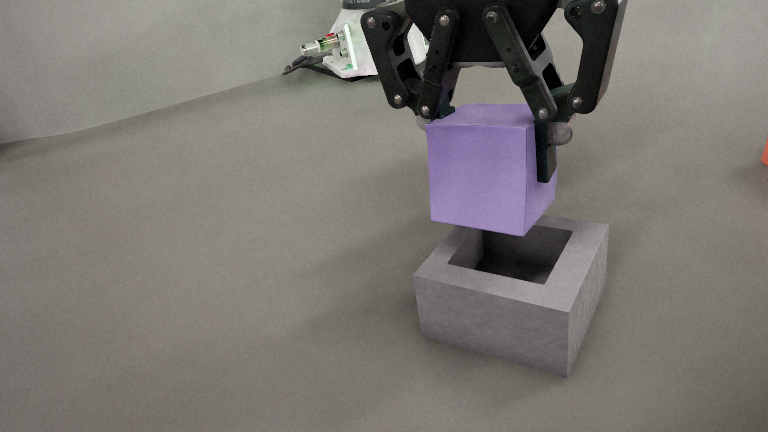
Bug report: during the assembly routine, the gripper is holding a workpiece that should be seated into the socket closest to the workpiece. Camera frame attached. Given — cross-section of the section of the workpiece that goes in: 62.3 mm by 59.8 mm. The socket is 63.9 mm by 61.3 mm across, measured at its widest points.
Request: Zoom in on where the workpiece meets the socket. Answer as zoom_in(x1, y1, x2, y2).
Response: zoom_in(340, 0, 640, 300)
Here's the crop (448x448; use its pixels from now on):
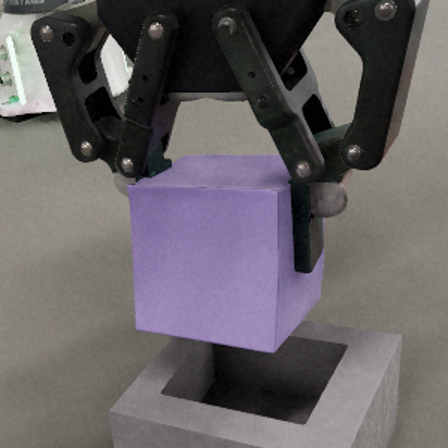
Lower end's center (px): (228, 314)
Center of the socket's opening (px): (254, 369)
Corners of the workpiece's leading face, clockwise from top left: (132, 330), (190, 282), (320, 300), (275, 354)
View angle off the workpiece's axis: 67°
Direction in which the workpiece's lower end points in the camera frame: [0.08, 0.92, 0.40]
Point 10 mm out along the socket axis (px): (253, 349)
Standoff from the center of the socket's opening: 22.8 mm
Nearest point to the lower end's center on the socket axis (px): (252, 323)
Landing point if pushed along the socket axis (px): (230, 359)
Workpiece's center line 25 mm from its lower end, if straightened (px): (225, 262)
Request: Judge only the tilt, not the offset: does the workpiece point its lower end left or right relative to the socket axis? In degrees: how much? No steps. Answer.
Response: 3° left
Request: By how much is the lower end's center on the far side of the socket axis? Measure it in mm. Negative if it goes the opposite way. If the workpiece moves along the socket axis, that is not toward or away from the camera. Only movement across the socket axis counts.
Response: 8.3
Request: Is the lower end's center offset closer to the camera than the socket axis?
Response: No
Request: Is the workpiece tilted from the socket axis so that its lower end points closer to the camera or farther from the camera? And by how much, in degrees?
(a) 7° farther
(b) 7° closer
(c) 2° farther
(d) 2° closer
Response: b
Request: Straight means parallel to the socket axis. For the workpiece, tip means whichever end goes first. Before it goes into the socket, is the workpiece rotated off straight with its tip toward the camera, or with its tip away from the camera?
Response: It's rotated with its tip toward the camera.
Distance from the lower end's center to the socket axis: 12.8 mm
